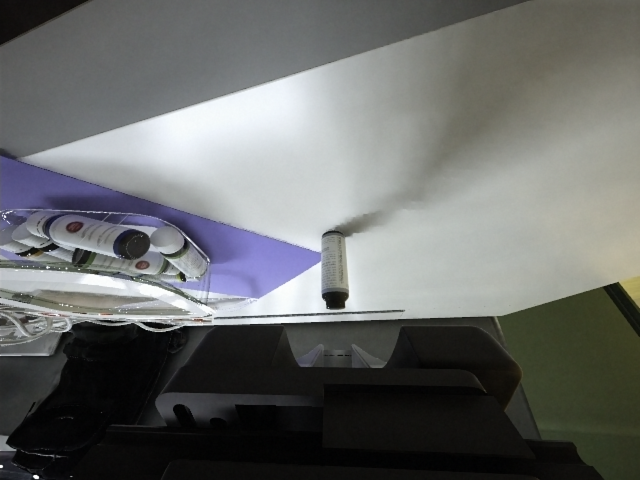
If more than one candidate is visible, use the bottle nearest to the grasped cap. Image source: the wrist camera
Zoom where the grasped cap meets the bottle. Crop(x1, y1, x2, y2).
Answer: crop(270, 290, 370, 390)
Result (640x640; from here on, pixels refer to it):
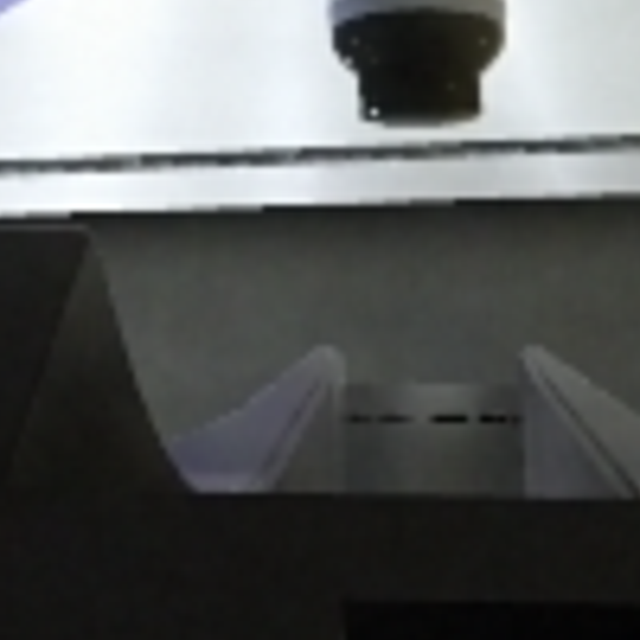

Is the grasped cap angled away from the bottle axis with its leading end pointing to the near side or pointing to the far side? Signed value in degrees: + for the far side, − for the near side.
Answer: 0.6
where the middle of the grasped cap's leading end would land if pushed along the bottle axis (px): [421, 112]
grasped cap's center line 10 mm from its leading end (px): [433, 487]
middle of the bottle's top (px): [421, 115]
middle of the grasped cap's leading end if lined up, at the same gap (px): [431, 385]

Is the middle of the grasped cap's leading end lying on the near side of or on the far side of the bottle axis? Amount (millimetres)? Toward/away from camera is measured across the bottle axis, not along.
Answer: Can't tell exactly from this view: somewhere between 14.0 mm to the near side and 4.0 mm to the far side. I'd look again from closer, or from another side.
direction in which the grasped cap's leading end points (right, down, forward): [0.01, -0.86, 0.51]
